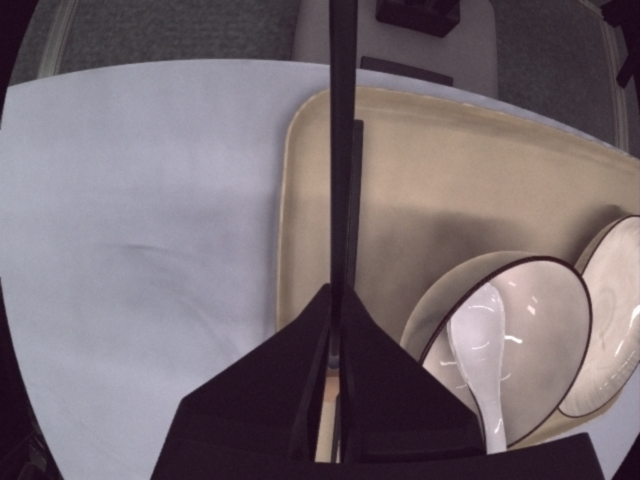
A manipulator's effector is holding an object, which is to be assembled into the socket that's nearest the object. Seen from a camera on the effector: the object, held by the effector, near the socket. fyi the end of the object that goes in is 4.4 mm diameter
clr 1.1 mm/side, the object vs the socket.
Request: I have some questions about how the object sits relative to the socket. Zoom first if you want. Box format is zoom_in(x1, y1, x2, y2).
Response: zoom_in(280, 300, 380, 400)
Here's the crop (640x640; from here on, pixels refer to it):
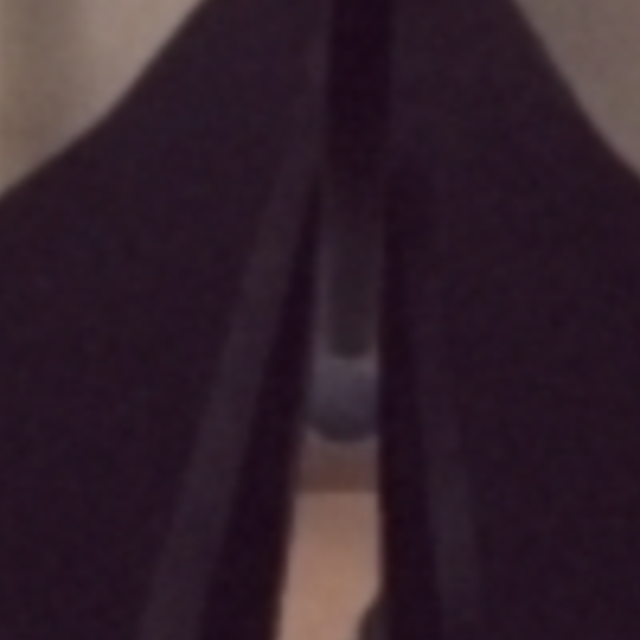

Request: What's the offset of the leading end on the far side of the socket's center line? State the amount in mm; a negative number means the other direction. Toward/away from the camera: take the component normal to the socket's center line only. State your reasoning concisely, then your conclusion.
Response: Leading end at [349, 339], socket at [343, 403]
Gap along the axis ≈ 15.4 mm
Pushed straight in, it lands at [319, 436]
Its miss has a component of 38.8 px nearer to the camera
Scale that way ≈ 12.01 px/mm
Offset = 38.8 / 12.01 = 3.2 mm
Final answer: -3.2

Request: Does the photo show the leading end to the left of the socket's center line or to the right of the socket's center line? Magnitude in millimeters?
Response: Left, 1.0 mm

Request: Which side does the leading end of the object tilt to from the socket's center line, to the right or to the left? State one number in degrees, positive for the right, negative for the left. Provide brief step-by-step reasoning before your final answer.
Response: Leading end at [349, 339]
20 mm back along its center line: [356, 178]
If it were straight, that would be at [397, 179]
The difference has a component of 39.3 px to the left
At about 17.1 px/mm, that's 39.3 / 17.1 = 2.3 mm
Its tail end leans asin(2.3 / 20) = 7° that way, so its leading end points to the right
Final answer: 7
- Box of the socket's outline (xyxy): [298, 364, 389, 443]
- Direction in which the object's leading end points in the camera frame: [0.02, 0.75, 0.66]
